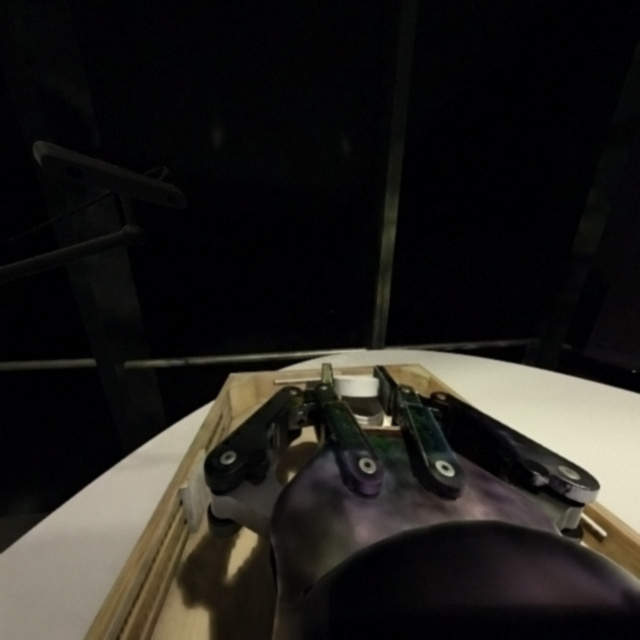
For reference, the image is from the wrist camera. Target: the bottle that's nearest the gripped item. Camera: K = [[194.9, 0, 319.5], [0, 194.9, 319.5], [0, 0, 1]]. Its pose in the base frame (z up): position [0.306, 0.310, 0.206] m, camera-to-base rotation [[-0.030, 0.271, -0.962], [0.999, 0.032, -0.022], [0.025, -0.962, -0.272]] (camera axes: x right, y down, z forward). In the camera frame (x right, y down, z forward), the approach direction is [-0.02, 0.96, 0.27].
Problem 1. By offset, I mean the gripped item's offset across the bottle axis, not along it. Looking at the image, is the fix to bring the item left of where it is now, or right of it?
The fix is to bring it right.

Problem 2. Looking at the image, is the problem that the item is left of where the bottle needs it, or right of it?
It's left of it.

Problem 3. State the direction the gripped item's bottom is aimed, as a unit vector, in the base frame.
[0.46, 0.01, -0.89]

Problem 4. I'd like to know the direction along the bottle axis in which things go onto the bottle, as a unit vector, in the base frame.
[0.00, 0.00, -1.00]

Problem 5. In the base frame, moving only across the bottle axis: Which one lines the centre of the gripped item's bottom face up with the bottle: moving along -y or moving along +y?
+y

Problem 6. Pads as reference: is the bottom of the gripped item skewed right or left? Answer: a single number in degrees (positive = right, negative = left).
0.4

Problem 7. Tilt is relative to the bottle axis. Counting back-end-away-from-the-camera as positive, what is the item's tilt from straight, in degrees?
27.1 degrees

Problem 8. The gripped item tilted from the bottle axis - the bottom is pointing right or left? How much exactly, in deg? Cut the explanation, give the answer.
right, 5.9°

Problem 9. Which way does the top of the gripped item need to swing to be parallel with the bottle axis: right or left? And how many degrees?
right, 5.9°

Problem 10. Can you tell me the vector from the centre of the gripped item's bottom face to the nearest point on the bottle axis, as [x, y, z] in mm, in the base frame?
[-3.2, 8.0, 0.0]

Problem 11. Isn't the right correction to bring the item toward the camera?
No

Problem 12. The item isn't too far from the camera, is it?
No, it isn't.
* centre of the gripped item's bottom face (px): (353, 392)
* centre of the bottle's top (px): (361, 402)
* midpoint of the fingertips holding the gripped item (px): (351, 374)
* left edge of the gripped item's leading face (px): (328, 391)
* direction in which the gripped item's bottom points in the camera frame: [-0.03, 0.98, -0.21]
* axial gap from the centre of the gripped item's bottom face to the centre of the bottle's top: 1.1 cm
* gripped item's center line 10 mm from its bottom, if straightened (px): (354, 381)
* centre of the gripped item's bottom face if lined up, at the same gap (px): (362, 390)
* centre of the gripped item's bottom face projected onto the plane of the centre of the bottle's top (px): (352, 404)
